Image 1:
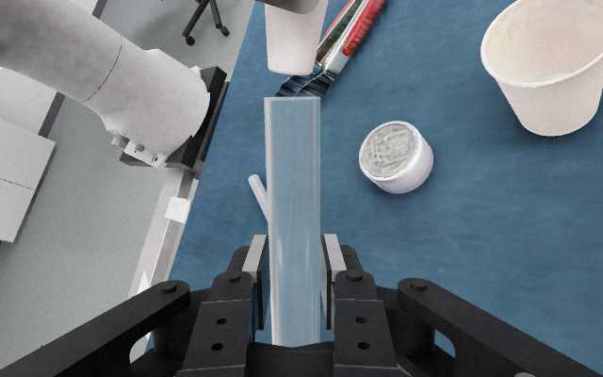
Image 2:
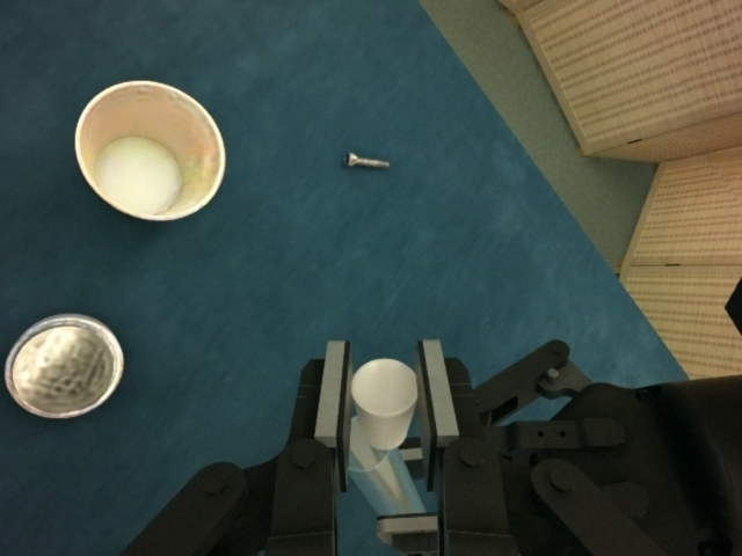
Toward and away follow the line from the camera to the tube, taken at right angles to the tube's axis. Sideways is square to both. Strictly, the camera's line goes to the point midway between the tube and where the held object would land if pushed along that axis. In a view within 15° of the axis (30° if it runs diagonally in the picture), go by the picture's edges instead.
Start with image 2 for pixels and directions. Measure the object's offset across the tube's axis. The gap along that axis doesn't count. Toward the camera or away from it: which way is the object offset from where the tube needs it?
Toward
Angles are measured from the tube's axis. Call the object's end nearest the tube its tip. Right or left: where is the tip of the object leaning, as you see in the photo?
left
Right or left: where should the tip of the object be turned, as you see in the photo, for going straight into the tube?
right
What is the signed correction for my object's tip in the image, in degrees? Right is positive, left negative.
13°
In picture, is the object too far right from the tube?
Yes
